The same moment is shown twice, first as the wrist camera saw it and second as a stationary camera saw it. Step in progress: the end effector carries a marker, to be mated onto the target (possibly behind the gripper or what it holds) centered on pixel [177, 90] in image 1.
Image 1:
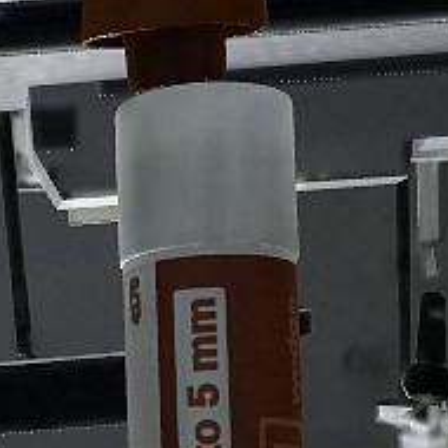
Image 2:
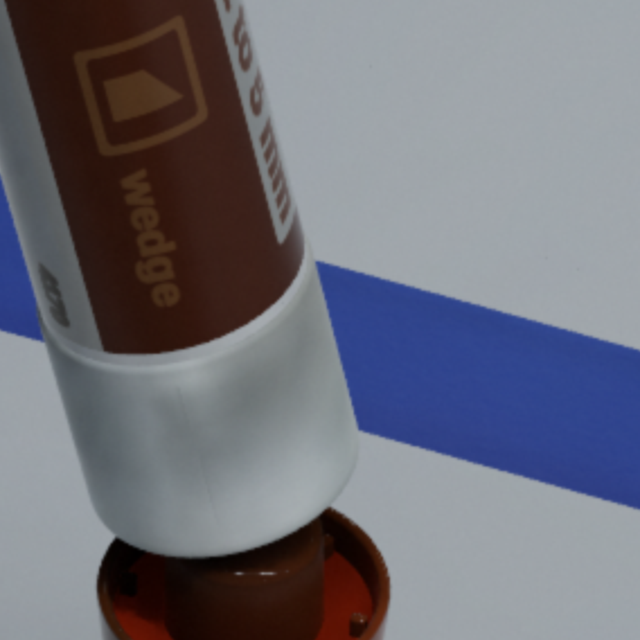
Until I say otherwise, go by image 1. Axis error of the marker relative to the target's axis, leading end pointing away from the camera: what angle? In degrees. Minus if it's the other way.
13
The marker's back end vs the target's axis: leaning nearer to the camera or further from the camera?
nearer
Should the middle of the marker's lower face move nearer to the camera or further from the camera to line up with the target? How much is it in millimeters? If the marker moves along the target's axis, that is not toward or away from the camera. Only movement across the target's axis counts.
further, 2.2 mm
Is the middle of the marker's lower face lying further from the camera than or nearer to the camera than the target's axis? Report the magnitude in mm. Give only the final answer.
nearer, 2.2 mm
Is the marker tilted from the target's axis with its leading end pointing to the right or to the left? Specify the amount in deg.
right, 1°
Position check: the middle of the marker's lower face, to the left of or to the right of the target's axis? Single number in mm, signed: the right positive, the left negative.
2.5
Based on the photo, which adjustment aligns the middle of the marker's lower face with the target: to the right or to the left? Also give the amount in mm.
left, 2.5 mm
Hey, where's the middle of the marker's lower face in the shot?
[203, 107]
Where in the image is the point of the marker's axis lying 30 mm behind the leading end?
[213, 401]
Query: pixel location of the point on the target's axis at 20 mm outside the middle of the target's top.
[188, 286]
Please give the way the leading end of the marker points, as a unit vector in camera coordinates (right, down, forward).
[-0.02, -1.00, 0.09]
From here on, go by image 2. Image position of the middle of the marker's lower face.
[225, 468]
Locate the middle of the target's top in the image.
[245, 524]
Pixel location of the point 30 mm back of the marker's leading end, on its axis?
[125, 103]
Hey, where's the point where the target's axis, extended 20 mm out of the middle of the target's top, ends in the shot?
[250, 290]
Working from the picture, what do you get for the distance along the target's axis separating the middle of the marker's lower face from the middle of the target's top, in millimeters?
2.1 mm
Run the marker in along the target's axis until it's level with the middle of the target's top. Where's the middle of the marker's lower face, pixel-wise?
[225, 492]
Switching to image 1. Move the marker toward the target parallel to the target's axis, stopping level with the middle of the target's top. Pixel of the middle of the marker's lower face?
[201, 86]
